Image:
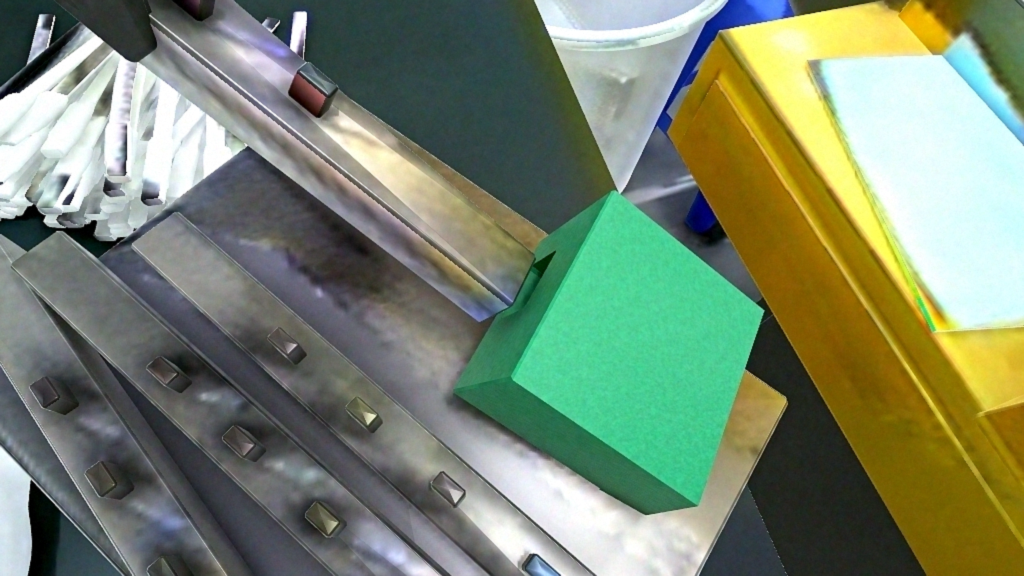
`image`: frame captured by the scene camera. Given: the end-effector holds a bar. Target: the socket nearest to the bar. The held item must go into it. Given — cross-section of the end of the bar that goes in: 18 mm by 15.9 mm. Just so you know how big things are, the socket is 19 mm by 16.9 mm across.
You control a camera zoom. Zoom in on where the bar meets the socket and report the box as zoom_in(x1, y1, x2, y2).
zoom_in(230, 120, 610, 500)
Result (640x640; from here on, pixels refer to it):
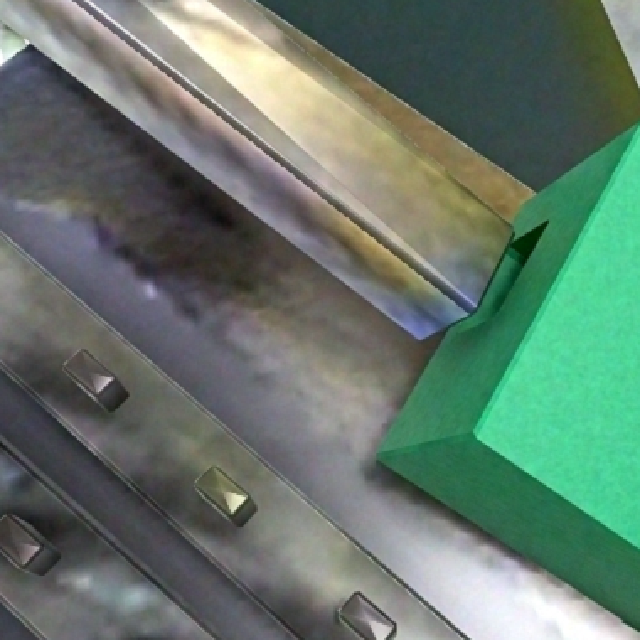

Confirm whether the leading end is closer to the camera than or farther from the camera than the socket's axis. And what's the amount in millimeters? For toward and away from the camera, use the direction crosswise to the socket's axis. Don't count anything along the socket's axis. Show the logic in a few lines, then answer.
Leading end at [471, 287], socket at [501, 278]
Gap along the axis ≈ 3.7 mm
Pushed straight in, it lands at [490, 301]
Its miss has a component of 4.5 px closer to the camera
Scale that way ≈ 1.43 px/mm
Offset = 4.5 / 1.43 = 3.1 mm
So: 3.1 mm closer

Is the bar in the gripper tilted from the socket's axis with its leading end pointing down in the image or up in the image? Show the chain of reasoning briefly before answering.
Leading end at [471, 287]
50 mm back along its center line: [202, 71]
If it were straight, that would be at [194, 87]
The difference has a component of 18.1 px up in the image
At about 7.09 px/mm, that's 18.1 / 7.09 = 2.6 mm
Its rear end leans asin(2.6 / 50) = 3° that way, so its leading end points down in the image
So: down

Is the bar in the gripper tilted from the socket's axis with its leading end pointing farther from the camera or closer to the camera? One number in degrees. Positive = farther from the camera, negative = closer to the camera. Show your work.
If it were straight, the bar would be seen about 78° from end-on
It's seen about 73° from end-on
Its rear end leans 78 - 73 = 5° closer to the camera, so its leading end points farther from the camera
So: 5

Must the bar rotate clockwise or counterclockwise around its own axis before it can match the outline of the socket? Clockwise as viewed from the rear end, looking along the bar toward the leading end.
clockwise

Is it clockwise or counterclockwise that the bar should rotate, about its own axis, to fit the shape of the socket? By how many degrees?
11° clockwise

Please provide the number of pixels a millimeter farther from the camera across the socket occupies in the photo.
1.4

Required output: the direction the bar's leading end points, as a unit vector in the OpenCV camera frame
[0.75, 0.60, 0.29]

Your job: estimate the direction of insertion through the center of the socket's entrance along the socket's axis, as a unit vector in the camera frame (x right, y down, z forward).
[0.79, 0.57, 0.20]
